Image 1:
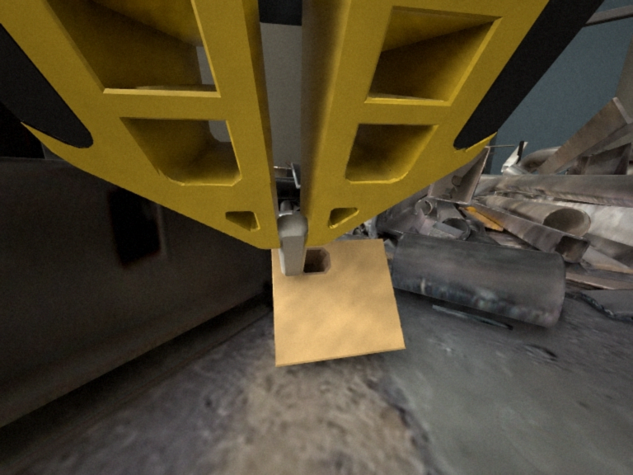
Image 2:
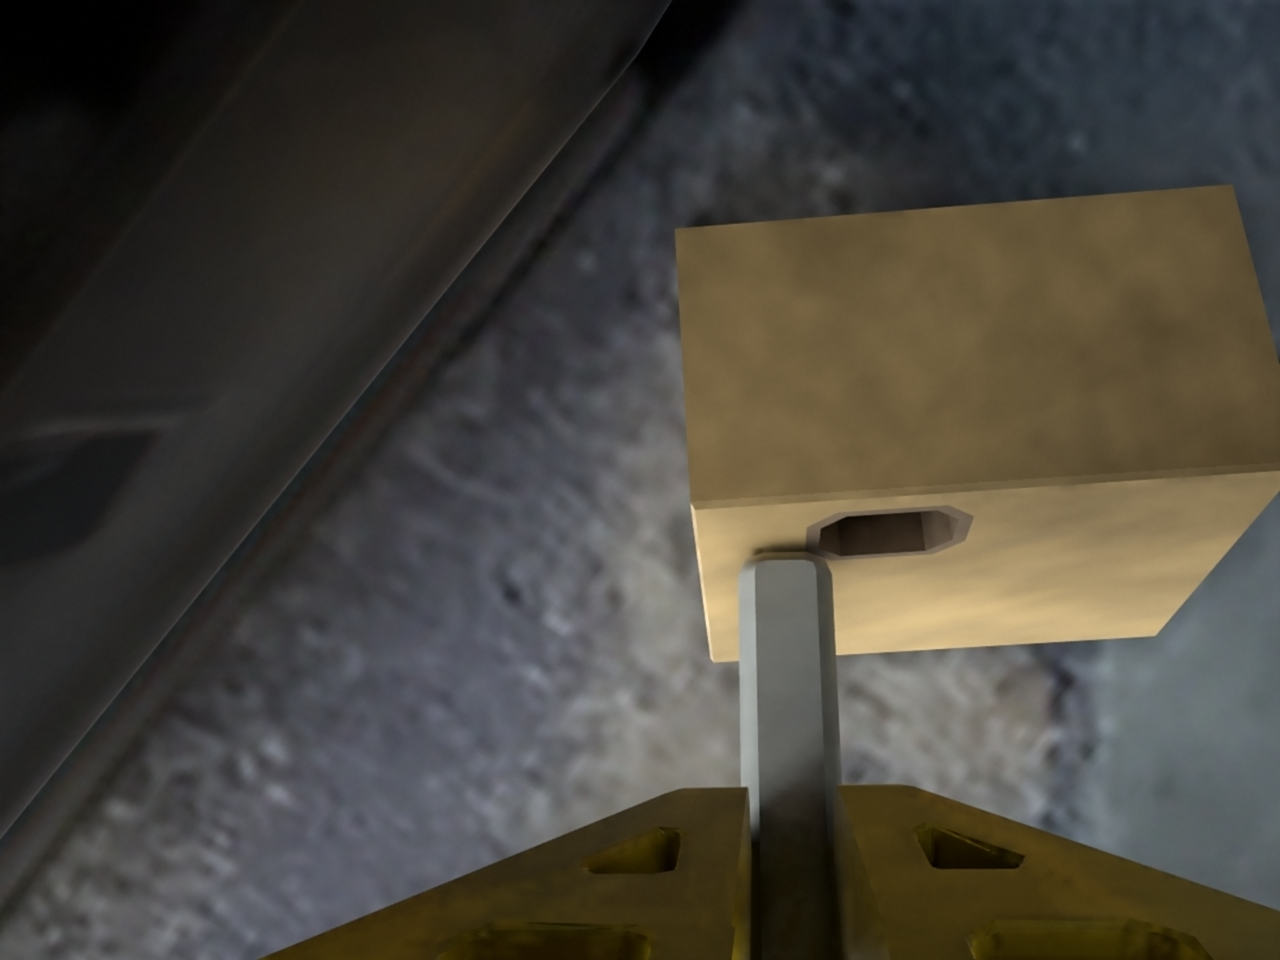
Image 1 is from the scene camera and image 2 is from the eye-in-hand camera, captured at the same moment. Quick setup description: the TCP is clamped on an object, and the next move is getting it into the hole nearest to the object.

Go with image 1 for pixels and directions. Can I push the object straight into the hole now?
No. Swing the object's back end 3° right and 3° toward the bottom of the picture, pivoting on its leading end. Move the object 8 mm right and 4 mm toward the top of the picture. Then push it straight in.
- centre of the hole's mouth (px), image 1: [313, 260]
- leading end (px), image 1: [292, 269]
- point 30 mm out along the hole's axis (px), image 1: [332, 228]
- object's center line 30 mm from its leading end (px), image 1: [292, 232]
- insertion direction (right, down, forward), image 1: [-0.16, 0.35, 0.92]
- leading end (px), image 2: [784, 559]
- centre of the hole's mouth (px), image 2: [887, 534]
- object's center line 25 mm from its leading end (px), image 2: [794, 884]
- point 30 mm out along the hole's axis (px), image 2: [936, 946]
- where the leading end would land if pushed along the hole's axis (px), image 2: [783, 553]
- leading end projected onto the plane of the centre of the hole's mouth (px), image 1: [292, 269]
